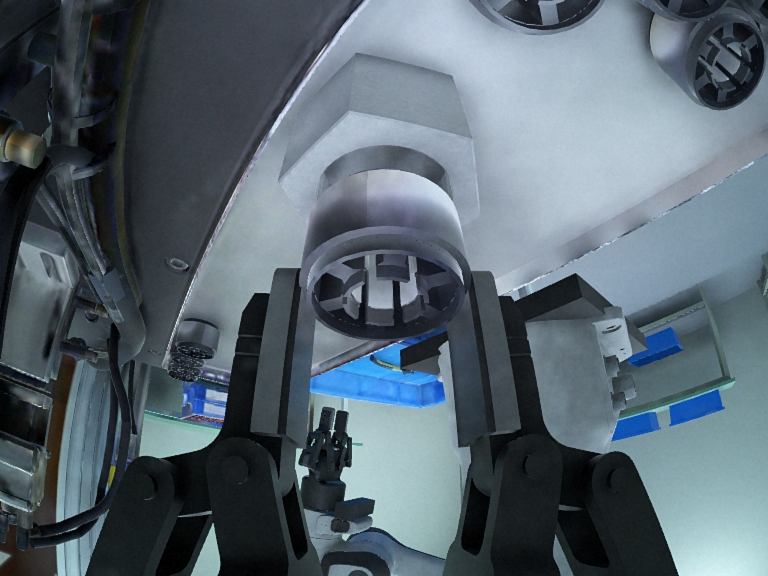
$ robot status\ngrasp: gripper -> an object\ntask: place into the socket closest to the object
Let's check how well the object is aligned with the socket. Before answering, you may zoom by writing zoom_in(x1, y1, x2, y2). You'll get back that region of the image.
zoom_in(190, 0, 540, 350)
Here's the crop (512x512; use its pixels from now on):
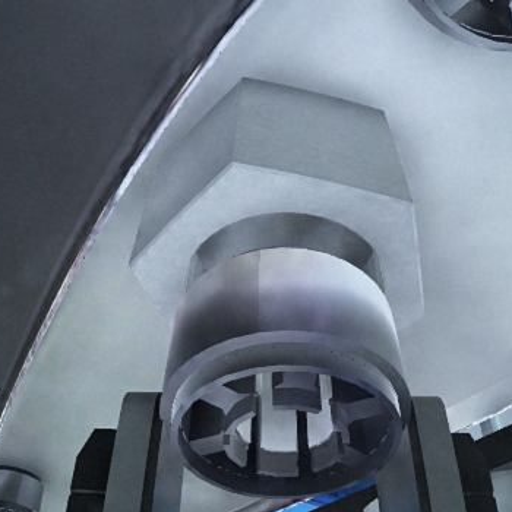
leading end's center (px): (283, 325)
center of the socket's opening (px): (284, 291)
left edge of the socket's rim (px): (185, 293)
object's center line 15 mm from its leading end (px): (285, 394)
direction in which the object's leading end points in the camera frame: [-0.02, -0.80, 0.60]
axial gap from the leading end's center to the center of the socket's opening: 11.7 mm
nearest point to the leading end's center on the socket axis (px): (285, 340)
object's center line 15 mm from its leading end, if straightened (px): (283, 401)

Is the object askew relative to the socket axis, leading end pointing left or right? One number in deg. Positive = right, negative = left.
-1

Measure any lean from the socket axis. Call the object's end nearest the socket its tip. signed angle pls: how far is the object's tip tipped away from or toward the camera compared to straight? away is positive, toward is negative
+8°

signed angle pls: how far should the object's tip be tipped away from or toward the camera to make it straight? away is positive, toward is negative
-8°

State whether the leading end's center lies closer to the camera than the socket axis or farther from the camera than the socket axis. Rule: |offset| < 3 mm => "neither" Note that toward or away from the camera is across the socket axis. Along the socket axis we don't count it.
closer

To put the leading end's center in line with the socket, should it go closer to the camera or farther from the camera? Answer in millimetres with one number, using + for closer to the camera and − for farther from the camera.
-4.1
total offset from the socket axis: 4.1 mm
